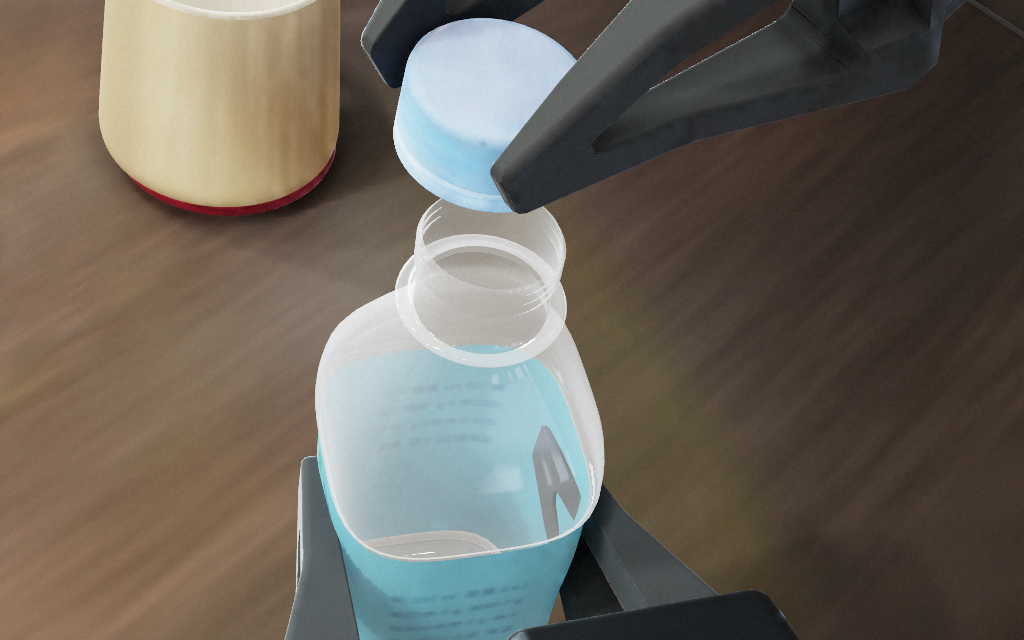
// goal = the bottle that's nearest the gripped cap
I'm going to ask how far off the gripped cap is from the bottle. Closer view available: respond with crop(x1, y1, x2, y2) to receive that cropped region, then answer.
crop(300, 60, 630, 390)
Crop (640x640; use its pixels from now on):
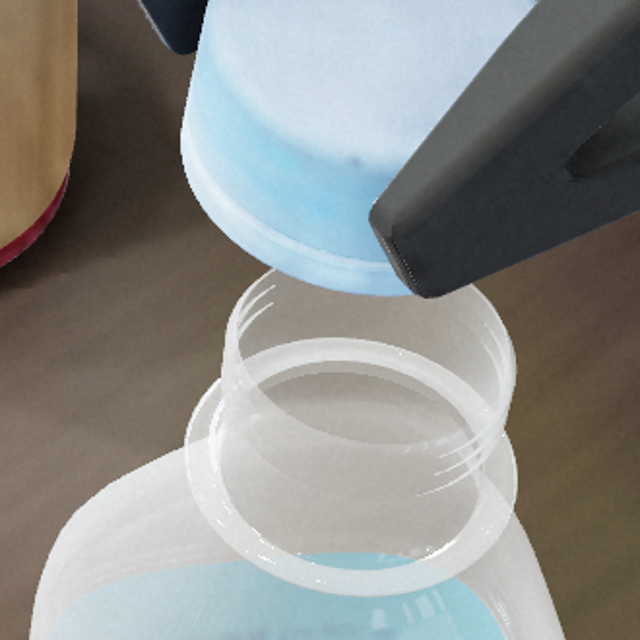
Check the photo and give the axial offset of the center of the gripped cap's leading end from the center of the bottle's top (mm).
20.2 mm
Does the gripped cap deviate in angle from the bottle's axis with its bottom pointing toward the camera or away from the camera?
Away
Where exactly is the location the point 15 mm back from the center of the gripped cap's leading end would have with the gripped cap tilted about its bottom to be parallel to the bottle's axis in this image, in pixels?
(379, 33)
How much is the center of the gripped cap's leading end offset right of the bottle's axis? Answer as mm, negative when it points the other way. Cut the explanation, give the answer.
-4.6
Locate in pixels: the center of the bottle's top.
(374, 344)
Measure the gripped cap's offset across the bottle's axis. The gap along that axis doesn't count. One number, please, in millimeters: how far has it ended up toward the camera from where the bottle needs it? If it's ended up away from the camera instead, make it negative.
-0.8 mm
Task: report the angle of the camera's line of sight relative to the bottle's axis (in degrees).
45°
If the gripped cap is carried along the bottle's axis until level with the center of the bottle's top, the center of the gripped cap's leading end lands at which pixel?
(326, 329)
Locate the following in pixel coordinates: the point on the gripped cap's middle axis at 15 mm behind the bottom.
(389, 39)
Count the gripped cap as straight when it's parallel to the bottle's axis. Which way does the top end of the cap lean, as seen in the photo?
Right
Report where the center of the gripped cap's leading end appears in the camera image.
(355, 167)
